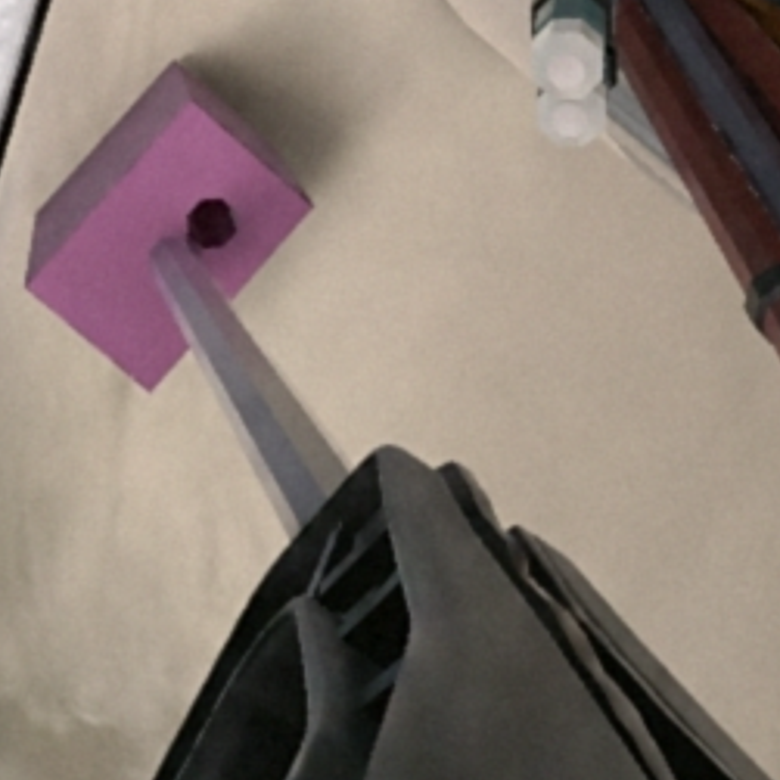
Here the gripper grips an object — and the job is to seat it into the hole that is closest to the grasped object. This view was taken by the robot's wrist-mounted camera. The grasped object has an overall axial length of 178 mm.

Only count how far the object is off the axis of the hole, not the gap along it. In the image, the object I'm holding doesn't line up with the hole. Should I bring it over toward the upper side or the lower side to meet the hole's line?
upper
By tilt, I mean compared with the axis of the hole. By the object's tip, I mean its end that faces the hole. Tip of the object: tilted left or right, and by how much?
Left by 2°
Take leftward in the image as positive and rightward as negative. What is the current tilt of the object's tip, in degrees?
2°
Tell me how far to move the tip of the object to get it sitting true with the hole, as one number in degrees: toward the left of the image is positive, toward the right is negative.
-2°
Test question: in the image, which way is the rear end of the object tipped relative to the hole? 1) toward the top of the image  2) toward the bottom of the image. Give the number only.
1
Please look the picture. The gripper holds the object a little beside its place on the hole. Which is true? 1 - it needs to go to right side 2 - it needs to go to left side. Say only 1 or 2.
1
